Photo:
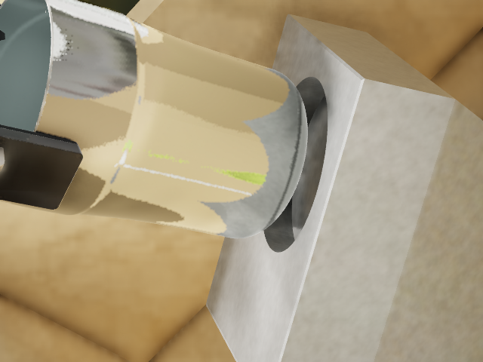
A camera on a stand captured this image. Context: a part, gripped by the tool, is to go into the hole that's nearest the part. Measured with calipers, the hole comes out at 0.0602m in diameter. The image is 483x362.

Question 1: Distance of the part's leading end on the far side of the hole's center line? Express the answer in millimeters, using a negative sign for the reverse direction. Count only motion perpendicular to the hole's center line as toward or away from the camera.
8.0
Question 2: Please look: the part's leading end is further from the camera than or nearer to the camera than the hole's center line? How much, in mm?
further, 8.0 mm
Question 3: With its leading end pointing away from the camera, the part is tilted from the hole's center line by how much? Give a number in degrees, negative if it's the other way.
12.8
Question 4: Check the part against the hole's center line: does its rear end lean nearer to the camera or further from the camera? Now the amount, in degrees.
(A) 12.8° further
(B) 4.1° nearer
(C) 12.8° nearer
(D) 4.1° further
C
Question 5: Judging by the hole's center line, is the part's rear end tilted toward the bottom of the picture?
no
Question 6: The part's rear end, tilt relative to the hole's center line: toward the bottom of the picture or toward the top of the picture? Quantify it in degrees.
up, 2.2°
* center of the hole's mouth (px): (293, 164)
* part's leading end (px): (268, 158)
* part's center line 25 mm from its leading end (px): (205, 141)
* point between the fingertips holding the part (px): (64, 109)
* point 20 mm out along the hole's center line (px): (237, 152)
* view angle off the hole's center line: 71.8°
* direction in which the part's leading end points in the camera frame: [0.85, 0.21, 0.49]
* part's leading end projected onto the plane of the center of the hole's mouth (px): (286, 161)
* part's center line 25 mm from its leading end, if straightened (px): (198, 143)
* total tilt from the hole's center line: 13.0°
